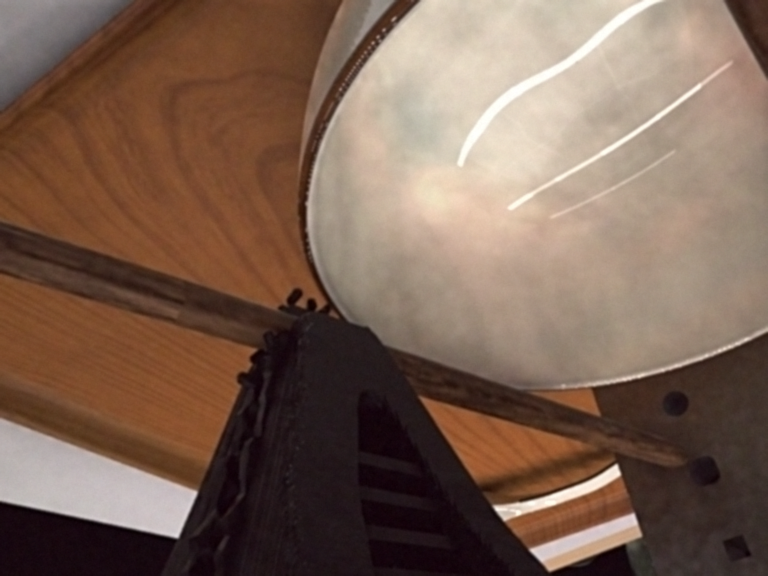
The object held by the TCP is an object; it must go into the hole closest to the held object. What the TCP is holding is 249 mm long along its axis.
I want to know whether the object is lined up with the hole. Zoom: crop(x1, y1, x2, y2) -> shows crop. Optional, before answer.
crop(640, 400, 760, 520)
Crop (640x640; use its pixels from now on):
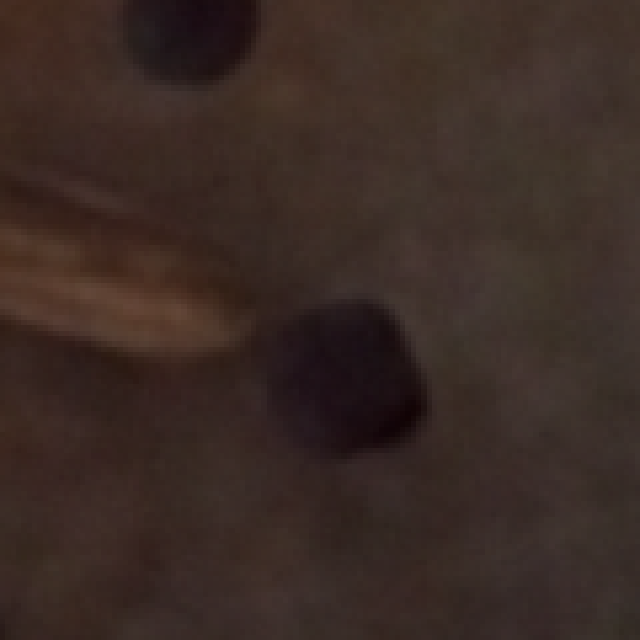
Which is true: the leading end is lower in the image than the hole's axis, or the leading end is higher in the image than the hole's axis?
higher
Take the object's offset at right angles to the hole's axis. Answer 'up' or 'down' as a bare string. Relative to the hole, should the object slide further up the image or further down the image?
down
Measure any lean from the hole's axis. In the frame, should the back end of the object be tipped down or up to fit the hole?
up
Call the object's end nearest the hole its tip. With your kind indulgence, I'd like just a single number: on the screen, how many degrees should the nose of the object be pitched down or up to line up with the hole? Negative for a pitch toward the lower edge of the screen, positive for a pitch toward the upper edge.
-7°
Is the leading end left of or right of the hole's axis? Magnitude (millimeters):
left, 4 mm
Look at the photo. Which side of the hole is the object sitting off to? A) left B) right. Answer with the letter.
A
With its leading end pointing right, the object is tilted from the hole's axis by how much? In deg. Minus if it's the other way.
2
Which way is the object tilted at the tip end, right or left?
Right
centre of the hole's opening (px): [341, 379]
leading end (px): [197, 297]
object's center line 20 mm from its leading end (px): [24, 244]
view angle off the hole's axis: 23 degrees
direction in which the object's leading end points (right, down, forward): [0.68, 0.28, 0.67]
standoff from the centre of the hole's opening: 8 mm
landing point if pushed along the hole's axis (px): [255, 335]
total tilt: 7 degrees
